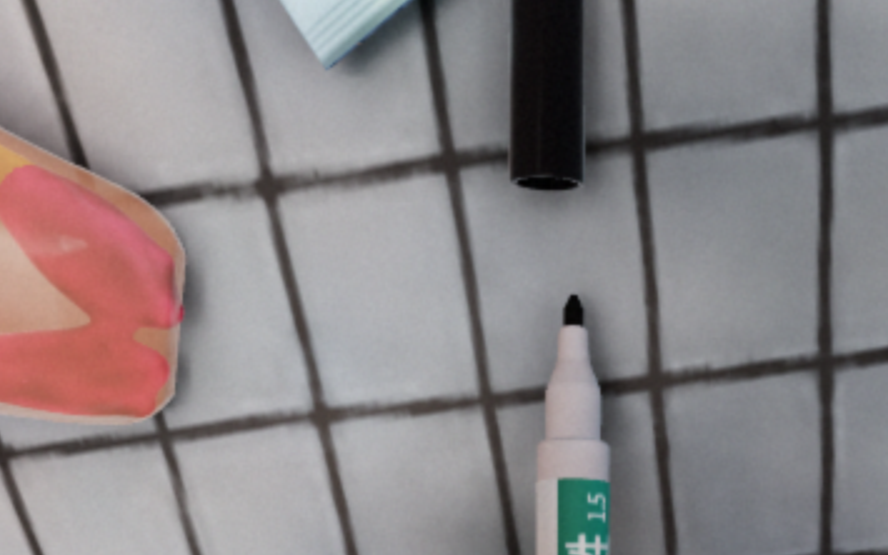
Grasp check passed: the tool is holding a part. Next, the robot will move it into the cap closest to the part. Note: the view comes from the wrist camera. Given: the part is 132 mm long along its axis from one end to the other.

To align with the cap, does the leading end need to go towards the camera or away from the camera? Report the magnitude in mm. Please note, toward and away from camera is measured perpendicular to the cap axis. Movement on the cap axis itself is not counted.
Can't tell exactly from this view: somewhere between 4 mm towards and 7 mm away. I'd look again from closer, or from another side.

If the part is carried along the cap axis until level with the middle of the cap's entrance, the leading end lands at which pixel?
(574, 186)

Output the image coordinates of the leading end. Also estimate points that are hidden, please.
(573, 295)

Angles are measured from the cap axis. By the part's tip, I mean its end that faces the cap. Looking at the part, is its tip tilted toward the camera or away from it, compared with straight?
away

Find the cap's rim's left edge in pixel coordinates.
(516, 183)

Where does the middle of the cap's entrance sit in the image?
(547, 184)

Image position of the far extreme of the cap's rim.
(547, 189)

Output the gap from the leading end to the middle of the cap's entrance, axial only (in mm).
20 mm
